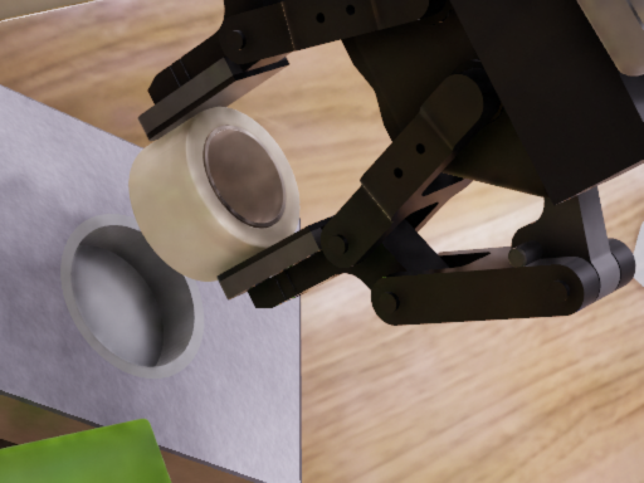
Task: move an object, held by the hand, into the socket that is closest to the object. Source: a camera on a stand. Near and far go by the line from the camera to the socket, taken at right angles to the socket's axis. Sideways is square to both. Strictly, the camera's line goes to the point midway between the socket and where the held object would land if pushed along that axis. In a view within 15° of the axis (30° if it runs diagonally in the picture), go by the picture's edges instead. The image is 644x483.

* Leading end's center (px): (185, 212)
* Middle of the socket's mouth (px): (134, 295)
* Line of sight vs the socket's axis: 45°
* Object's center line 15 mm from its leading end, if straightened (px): (221, 189)
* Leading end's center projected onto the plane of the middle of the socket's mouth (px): (121, 254)
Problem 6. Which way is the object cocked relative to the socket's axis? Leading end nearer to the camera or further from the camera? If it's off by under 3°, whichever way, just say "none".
Nearer
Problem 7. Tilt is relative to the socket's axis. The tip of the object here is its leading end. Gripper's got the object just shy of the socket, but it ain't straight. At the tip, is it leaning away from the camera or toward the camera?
Toward
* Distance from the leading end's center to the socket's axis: 11.8 mm
